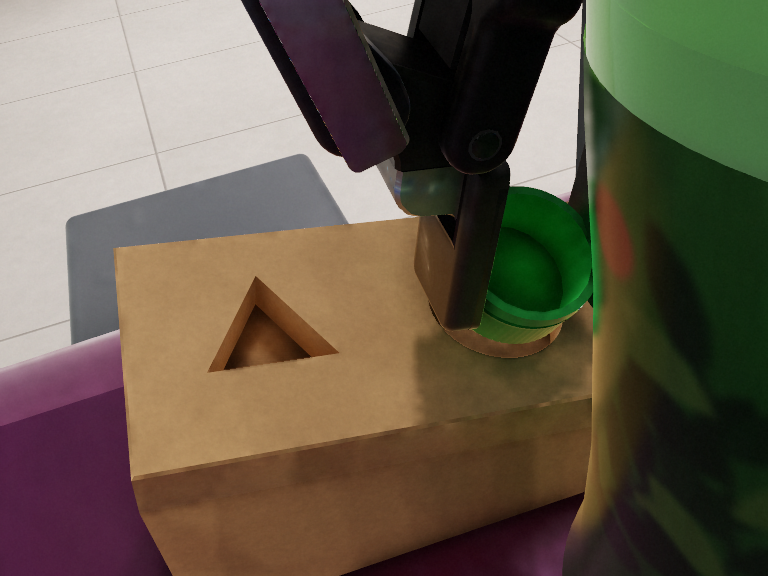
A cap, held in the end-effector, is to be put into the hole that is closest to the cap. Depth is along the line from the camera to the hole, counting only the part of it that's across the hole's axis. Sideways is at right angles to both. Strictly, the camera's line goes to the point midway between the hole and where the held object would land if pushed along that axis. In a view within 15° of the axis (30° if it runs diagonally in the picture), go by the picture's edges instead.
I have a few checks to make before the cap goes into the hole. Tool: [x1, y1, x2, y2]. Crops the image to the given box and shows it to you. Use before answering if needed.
[400, 160, 670, 430]
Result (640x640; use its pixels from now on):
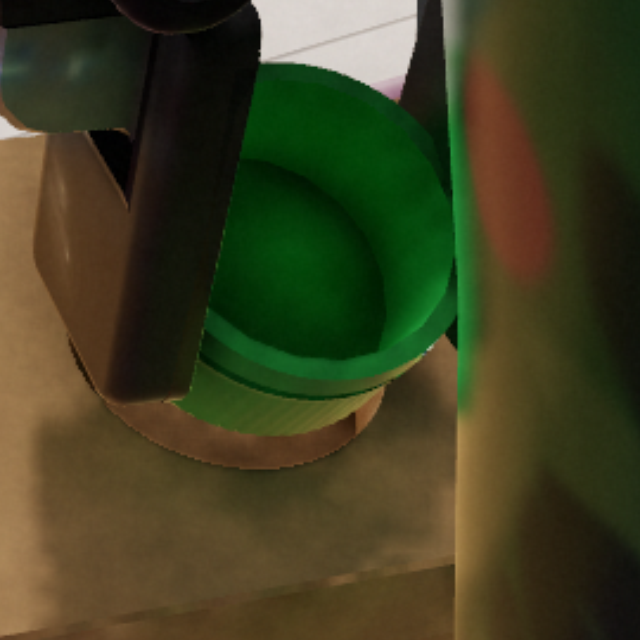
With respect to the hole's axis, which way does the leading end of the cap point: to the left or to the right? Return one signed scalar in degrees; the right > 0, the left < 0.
-10
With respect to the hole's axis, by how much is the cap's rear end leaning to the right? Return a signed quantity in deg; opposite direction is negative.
10
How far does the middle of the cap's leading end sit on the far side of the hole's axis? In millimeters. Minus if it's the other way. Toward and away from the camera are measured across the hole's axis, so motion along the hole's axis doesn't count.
0.1
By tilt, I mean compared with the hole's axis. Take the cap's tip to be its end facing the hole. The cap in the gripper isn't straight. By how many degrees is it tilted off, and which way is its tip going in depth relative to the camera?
14°, tip away from the camera
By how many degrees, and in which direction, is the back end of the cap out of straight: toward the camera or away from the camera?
14°, toward the camera
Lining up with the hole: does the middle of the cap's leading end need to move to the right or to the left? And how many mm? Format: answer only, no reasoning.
Left, 0.1 mm
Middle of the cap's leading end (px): (244, 292)
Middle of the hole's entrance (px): (226, 333)
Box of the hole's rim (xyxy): [65, 213, 387, 468]
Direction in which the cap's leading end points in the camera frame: [-0.19, 0.39, 0.90]
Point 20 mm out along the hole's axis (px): (283, 187)
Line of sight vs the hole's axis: 42°
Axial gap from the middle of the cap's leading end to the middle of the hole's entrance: 5.9 mm
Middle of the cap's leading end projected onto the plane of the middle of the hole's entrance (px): (228, 333)
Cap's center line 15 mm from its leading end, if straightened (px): (288, 180)
